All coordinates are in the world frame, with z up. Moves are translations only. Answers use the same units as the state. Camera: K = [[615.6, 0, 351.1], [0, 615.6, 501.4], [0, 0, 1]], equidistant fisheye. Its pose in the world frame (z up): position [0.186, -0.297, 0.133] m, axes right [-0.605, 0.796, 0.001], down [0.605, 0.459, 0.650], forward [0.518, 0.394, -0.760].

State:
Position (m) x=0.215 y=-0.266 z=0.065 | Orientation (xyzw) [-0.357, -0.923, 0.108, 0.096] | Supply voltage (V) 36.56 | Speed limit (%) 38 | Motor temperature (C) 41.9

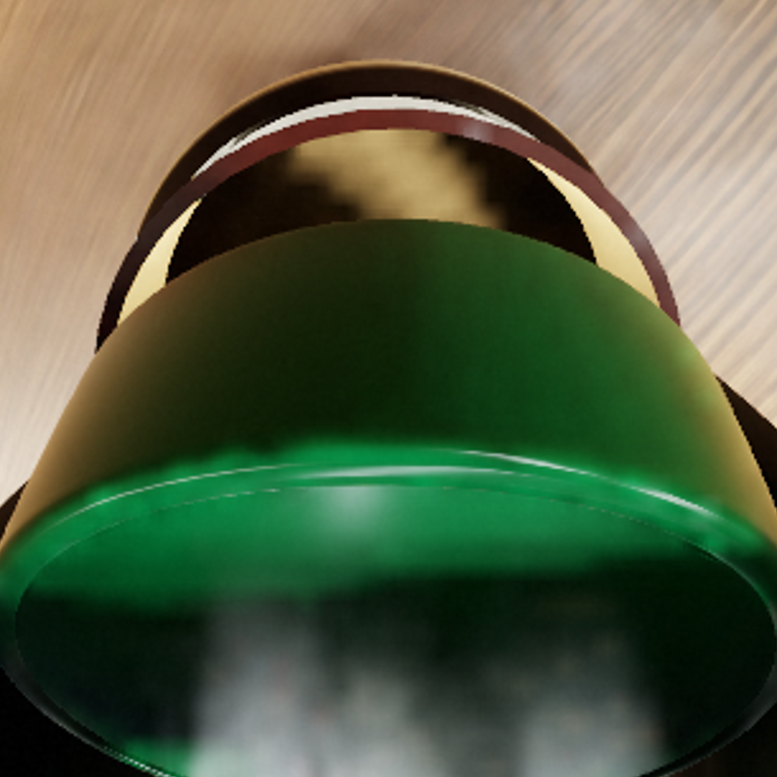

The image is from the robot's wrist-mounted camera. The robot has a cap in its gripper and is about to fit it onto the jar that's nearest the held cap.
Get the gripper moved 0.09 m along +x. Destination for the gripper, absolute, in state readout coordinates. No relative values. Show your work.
Now at x=0.215 y=-0.266 z=0.065
Move by x=0.090 y=0.000 z=0.000
x: 0.215 + 0.090 = 0.305
y: -0.266 + 0.000 = -0.266
z: 0.065 + 0.000 = 0.065
=> x=0.305 y=-0.266 z=0.065

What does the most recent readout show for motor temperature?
41.9 C

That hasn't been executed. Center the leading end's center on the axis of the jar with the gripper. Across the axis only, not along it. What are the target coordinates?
x=0.207 y=-0.272 z=0.065
